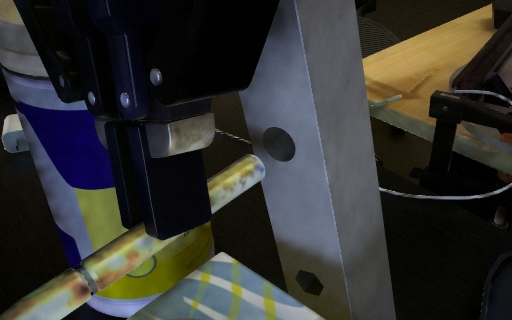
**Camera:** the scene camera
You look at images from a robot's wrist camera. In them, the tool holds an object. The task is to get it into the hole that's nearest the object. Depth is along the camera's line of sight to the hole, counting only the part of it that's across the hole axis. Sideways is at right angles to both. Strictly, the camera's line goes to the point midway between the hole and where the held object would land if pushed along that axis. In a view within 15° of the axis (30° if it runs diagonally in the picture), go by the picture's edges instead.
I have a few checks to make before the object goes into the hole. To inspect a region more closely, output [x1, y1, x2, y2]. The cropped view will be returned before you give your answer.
[190, 80, 340, 230]
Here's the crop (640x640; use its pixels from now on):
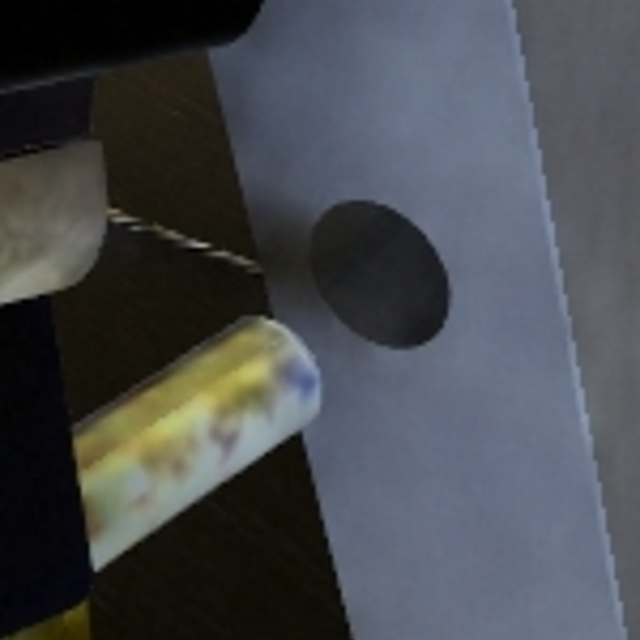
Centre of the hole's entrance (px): (378, 275)
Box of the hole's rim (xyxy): [309, 200, 450, 349]
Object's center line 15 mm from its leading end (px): (162, 445)
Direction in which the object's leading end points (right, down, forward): [0.69, -0.45, 0.57]
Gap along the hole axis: 19 mm
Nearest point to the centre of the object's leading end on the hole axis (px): (269, 368)
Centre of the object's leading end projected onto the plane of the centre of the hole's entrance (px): (391, 272)
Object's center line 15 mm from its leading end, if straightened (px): (184, 450)
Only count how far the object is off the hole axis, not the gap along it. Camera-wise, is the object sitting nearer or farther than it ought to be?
nearer
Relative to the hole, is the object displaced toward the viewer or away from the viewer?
Toward the viewer
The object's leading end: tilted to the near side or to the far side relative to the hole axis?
Near side
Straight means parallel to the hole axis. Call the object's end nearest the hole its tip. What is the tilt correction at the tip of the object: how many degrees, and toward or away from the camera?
8° away from the camera
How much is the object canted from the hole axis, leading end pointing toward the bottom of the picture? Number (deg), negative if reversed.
6
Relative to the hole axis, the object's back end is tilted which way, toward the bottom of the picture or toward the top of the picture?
Up
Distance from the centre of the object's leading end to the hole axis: 2 mm
